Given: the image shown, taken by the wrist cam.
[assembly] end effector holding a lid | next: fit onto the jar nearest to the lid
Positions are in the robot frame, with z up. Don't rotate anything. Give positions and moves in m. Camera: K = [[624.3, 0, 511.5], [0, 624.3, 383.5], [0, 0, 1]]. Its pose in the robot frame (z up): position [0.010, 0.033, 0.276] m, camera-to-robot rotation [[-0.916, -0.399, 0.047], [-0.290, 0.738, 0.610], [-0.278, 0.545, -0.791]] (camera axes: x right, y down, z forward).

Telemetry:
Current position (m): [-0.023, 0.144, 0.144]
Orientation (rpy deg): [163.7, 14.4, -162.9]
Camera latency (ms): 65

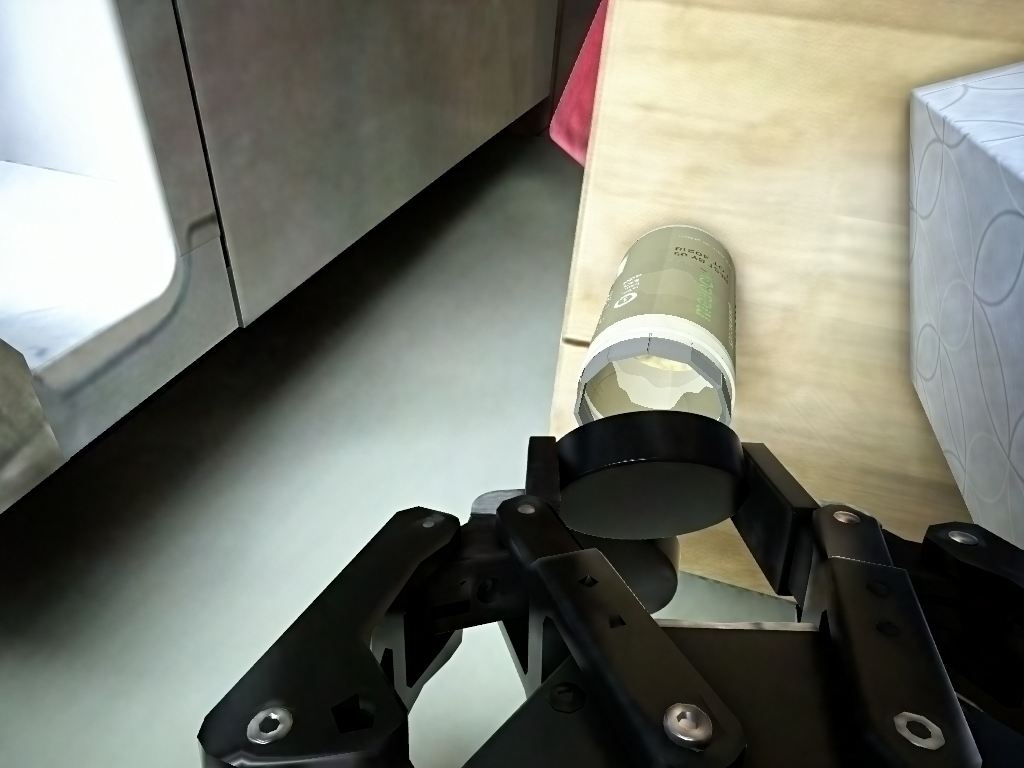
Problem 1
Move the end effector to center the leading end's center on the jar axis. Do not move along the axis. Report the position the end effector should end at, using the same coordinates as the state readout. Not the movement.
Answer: [-0.023, 0.144, 0.144]
